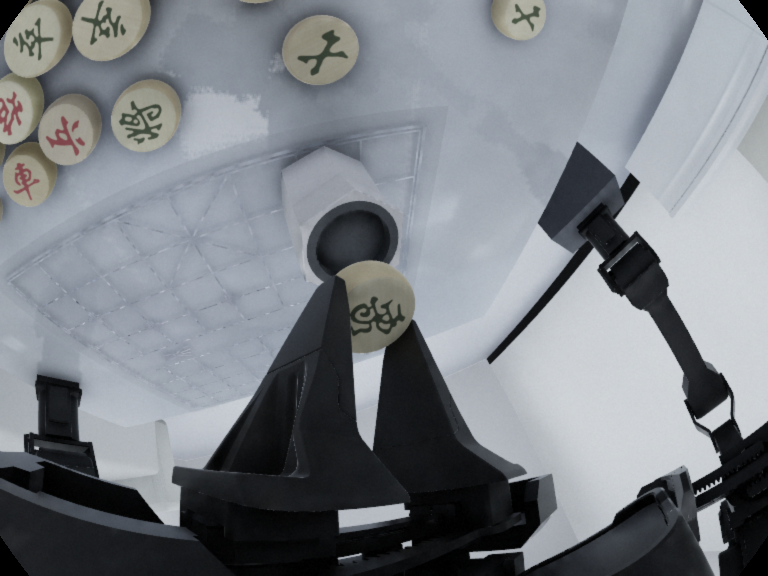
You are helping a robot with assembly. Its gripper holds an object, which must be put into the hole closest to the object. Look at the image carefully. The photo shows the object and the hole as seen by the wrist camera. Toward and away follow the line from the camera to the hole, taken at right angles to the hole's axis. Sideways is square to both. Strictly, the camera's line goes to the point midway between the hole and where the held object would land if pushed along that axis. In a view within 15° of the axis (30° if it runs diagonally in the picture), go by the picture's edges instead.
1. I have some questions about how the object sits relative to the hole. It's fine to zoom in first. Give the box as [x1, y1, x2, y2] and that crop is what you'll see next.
[240, 180, 460, 400]
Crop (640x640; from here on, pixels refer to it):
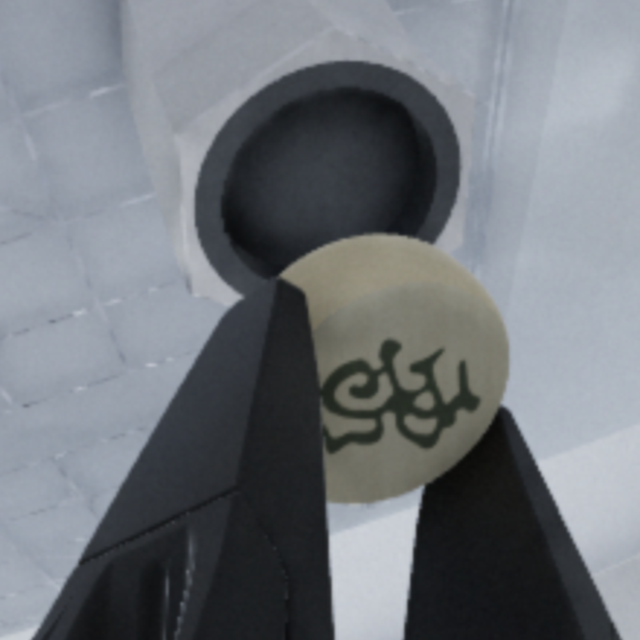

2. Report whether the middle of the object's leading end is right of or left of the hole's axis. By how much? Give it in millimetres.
left, 10 mm

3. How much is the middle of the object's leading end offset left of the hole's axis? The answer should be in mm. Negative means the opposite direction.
10

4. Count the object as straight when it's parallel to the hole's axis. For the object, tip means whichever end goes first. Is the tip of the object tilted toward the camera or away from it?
away

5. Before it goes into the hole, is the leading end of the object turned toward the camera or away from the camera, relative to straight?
away

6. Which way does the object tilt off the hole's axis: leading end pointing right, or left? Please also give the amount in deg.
left, 4°

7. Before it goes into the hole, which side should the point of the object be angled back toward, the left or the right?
It should be angled back toward the right.

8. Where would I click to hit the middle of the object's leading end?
[354, 347]

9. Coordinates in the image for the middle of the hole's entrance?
[333, 194]

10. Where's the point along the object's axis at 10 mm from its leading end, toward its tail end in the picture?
[383, 387]

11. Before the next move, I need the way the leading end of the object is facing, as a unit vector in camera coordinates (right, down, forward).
[-0.43, -0.49, 0.76]

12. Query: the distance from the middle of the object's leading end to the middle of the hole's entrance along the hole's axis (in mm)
36 mm

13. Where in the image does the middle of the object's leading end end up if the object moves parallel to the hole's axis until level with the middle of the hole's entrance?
[281, 222]
